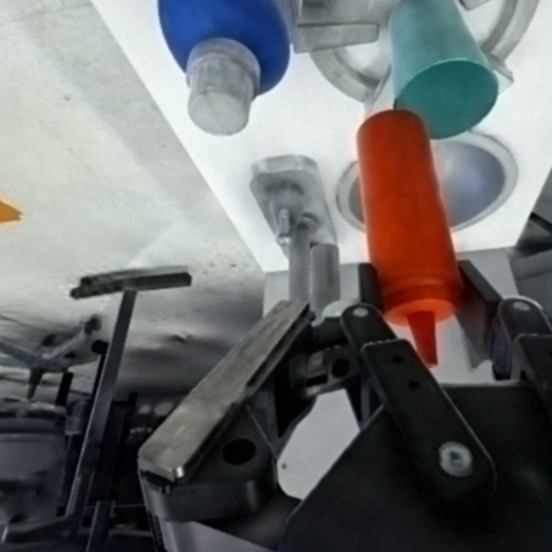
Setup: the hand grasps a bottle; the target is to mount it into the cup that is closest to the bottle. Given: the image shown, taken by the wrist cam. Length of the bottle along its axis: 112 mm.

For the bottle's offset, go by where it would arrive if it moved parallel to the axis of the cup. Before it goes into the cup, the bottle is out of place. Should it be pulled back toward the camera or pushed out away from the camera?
Pulled back

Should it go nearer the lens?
Yes

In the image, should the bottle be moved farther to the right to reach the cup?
Yes

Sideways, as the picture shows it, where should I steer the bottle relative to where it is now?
Further right

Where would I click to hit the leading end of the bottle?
x=390, y=135

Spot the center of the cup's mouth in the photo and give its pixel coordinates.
x=445, y=103

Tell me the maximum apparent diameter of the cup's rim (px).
105

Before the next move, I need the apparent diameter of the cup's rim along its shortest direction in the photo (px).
72

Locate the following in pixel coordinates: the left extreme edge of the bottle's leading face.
x=356, y=144

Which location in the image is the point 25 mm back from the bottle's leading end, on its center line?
x=397, y=174

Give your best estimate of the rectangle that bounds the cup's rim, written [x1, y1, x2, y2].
[395, 60, 496, 138]

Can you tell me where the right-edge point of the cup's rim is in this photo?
x=496, y=89

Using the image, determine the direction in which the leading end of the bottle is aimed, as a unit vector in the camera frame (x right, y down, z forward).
[-0.05, -0.84, 0.54]

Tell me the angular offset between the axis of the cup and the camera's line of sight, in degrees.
44

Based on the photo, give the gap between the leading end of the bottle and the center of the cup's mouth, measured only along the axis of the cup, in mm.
5.3

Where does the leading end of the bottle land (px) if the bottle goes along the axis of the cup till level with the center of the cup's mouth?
x=389, y=127

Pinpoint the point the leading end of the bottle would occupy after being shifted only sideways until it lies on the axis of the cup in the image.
x=447, y=111

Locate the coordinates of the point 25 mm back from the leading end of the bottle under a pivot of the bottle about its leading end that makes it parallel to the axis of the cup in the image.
x=397, y=175
